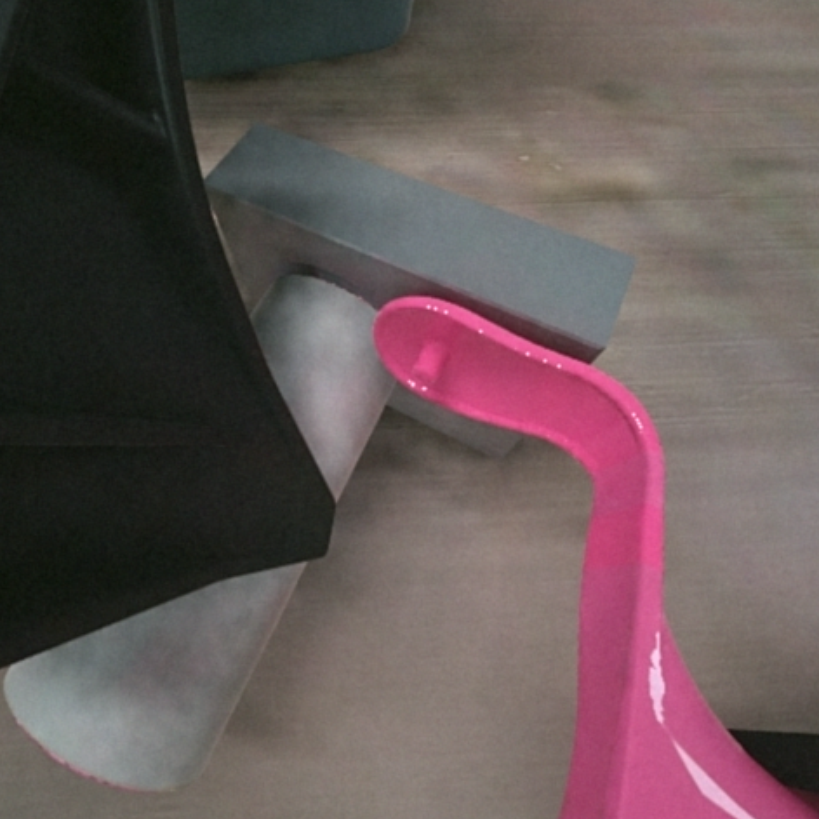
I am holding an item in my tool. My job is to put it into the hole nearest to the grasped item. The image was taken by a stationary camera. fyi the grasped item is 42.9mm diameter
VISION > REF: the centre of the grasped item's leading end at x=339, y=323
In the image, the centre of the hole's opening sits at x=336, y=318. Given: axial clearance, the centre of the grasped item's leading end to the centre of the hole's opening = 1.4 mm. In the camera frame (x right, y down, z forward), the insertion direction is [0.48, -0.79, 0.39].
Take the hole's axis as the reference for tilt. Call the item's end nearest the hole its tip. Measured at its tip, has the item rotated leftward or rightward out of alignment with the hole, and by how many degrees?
Leftward, 2°
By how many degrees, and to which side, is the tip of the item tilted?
2° to the left
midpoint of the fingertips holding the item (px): x=269, y=497
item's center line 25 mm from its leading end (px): x=294, y=399
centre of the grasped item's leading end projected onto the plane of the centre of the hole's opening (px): x=341, y=319
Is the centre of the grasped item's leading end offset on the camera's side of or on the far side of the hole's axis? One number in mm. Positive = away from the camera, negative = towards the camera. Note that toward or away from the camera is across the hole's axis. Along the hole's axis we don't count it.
-1.5
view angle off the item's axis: 66°
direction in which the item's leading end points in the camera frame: [0.45, -0.81, 0.39]
